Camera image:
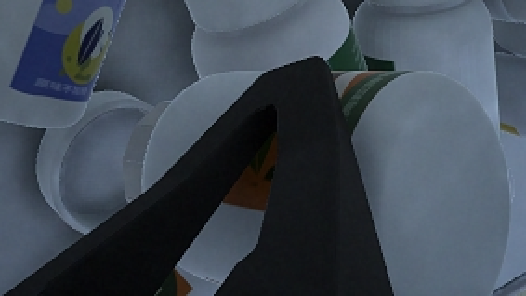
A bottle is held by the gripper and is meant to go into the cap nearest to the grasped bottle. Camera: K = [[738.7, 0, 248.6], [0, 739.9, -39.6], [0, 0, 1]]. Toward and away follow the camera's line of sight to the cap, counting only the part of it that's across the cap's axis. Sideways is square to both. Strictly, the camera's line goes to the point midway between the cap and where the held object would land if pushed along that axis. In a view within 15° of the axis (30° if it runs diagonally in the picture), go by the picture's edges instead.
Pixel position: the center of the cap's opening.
[119, 169]
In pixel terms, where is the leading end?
[179, 165]
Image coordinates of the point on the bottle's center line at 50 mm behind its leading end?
[321, 187]
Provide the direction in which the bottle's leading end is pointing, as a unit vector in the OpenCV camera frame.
[-0.66, 0.11, 0.75]
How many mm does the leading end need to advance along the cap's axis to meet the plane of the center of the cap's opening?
29 mm
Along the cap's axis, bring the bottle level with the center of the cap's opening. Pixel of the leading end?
[128, 133]
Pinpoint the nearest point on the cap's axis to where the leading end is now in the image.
[169, 205]
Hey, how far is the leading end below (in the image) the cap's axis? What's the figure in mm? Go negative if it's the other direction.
-10
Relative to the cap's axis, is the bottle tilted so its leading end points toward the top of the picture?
no
